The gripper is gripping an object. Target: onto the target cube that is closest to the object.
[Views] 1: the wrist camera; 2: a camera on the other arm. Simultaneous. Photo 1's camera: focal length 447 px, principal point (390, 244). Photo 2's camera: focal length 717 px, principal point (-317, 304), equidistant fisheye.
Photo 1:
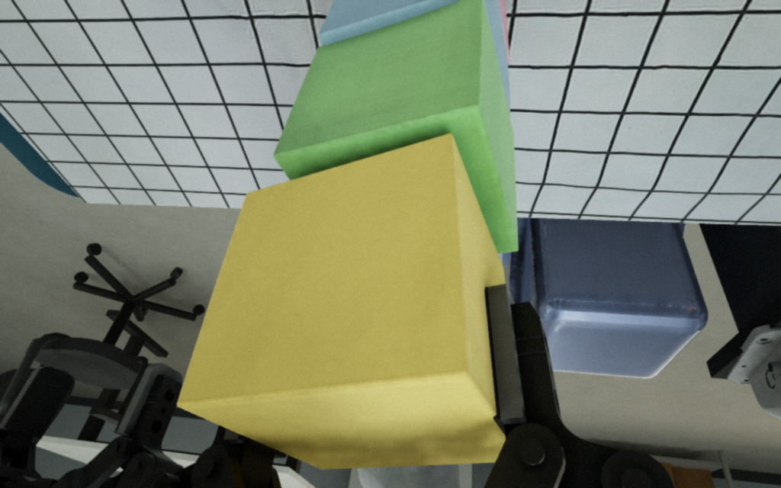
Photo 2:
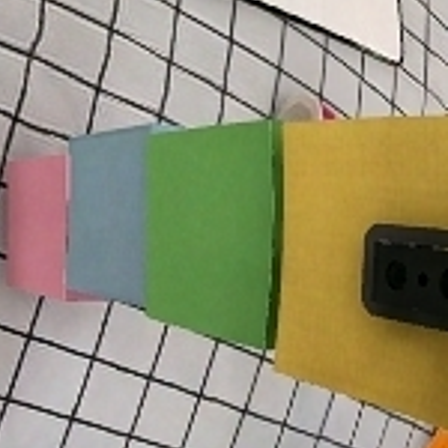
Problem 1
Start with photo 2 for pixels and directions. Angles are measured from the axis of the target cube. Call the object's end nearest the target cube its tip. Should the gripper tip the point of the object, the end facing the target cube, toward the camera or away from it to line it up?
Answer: Away from it
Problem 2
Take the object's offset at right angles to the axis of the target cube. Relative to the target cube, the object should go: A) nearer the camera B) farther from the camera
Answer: B
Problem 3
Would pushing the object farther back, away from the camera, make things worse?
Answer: No
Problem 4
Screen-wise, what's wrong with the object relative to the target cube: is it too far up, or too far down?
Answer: It's too far down on the screen.
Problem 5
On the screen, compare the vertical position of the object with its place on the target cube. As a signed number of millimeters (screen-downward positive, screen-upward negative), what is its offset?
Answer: +3 mm
